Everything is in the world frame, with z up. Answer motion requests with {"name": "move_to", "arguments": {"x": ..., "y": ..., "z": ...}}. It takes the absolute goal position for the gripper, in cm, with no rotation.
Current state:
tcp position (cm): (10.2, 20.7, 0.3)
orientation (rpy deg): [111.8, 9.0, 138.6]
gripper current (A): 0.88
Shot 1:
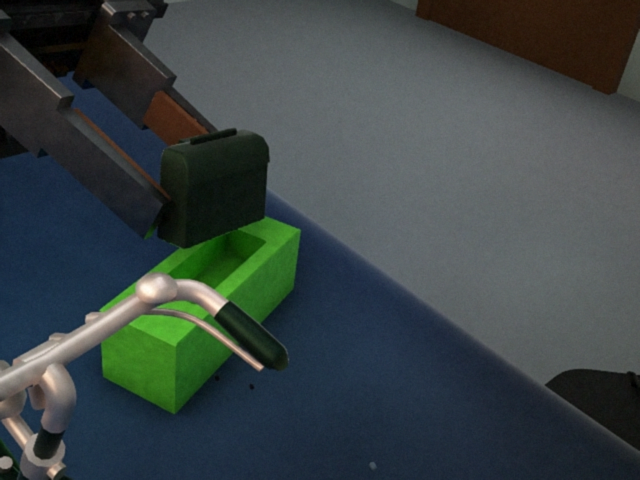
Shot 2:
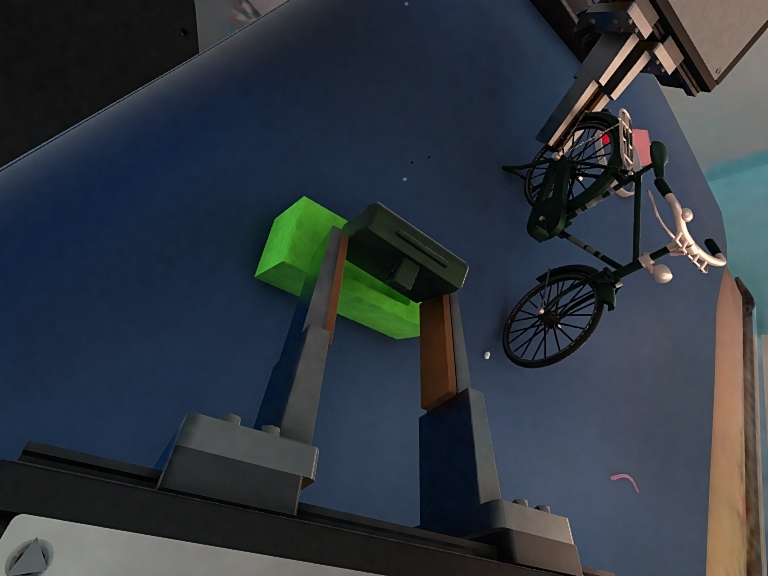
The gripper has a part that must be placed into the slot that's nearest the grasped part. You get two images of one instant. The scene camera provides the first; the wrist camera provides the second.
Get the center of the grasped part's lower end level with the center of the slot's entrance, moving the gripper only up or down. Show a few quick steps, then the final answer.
Now at (10.2, 20.7, 0.3)
Move by (0.0, 0.0, -1.2)
x: 10.2 + 0.0 = 10.2
y: 20.7 + 0.0 = 20.7
z: 0.3 - 1.2 = -0.9
So: {"name": "move_to", "arguments": {"x": 10.2, "y": 20.7, "z": -0.9}}
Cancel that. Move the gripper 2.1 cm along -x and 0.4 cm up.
{"name": "move_to", "arguments": {"x": 8.1, "y": 20.7, "z": 0.7}}
